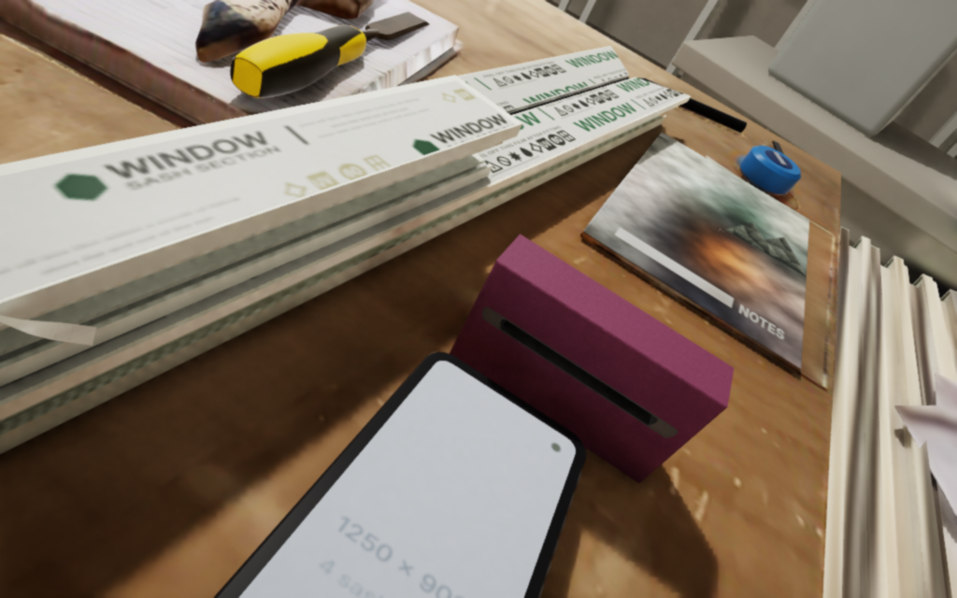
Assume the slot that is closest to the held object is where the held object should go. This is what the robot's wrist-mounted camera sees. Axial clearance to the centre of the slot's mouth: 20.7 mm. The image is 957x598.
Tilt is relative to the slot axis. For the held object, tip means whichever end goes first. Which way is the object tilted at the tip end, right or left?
Left

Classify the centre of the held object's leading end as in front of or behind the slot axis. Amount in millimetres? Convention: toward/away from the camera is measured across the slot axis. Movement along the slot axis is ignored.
Behind, 14.7 mm

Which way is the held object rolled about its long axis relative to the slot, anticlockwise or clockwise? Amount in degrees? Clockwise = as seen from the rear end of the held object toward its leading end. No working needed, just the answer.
0 degrees

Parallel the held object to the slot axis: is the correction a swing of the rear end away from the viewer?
Yes

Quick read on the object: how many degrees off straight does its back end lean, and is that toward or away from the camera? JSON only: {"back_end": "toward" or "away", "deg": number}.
{"back_end": "toward", "deg": 7}
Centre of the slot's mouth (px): (576, 371)
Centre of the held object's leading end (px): (510, 396)
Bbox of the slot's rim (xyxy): [497, 317, 659, 427]
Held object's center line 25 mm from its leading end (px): (491, 429)
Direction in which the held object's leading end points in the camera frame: [0.37, -0.43, 0.82]
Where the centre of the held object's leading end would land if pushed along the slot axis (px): (527, 369)
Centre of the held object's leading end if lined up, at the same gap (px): (561, 400)
